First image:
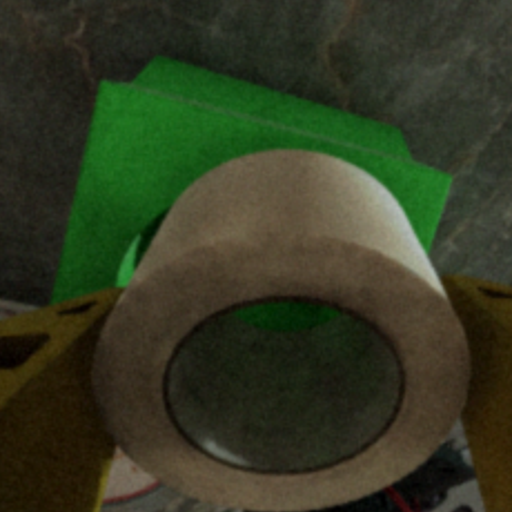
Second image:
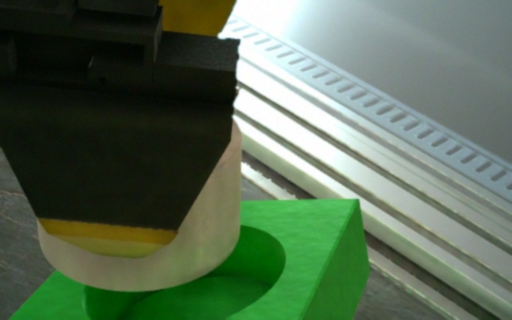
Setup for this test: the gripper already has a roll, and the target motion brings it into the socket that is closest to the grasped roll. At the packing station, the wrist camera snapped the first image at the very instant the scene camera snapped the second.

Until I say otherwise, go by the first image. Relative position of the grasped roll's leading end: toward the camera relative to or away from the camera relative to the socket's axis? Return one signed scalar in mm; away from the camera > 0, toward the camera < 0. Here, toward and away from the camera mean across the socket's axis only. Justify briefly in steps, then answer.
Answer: The first image: leading end at (287, 269), socket at (239, 300)
The second image: leading end at (141, 229), socket at (183, 273)
Let g be the gap along the axis, d the offset away from the first image's camera, and s the offset to the right in the first image
s ≈ 13.8 mm
In the first image it looks -7.0 mm out along the axis: 0.46 g + 0.88 d - 0.1 s = -7.0
In the second image it looks 17.9 mm out along the axis: 0.88 g - 0.07 d + 0.47 s = 17.9
Solving: g = 12.0 mm, d = -12.6 mm
=> -12.6
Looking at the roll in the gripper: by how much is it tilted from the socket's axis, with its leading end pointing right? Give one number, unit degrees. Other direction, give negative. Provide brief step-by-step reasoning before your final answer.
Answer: Leading end at (287, 269)
30 mm back along its center line: (285, 364)
If it were straight, that would be at (305, 334)
The difference has a component of 22.7 px left
At about 5.29 px/mm, that's 22.7 / 5.29 = 4.3 mm
Its rear end leans asin(4.3 / 30) = 8° that way, so its leading end points right
=> +8
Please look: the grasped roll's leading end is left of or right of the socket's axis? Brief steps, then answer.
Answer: Leading end at (287, 269), socket at (239, 300)
Gap along the axis ≈ 11.9 mm
Pushed straight in, it lands at (282, 251)
Its miss has a component of 49.0 px right
Scale that way ≈ 3.54 px/mm
Offset = 49.0 / 3.54 = 13.8 mm
=> Right
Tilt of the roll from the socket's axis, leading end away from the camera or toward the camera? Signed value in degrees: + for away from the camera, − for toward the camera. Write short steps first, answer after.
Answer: Leading end at (287, 269)
30 mm back along its center line: (285, 364)
If it were straight, that would be at (305, 334)
The difference has a component of 28.7 px away from the camera
At about 4.79 px/mm, that's 28.7 / 4.79 = 6.0 mm
Its rear end leans asin(6.0 / 30) = 12° that way, so its leading end points toward the camera
=> -12
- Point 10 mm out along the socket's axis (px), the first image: (239, 319)
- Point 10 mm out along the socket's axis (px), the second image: (177, 246)
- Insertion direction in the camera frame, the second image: [0.18, 0.91, 0.38]
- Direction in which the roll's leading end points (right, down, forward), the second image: [-0.03, 0.86, 0.51]
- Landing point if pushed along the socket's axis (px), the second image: (149, 260)
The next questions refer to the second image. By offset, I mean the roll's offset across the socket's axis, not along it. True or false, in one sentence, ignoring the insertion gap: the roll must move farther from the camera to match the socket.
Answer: False, it must not move farther from the camera.
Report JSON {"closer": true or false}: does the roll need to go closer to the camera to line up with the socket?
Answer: {"closer": true}
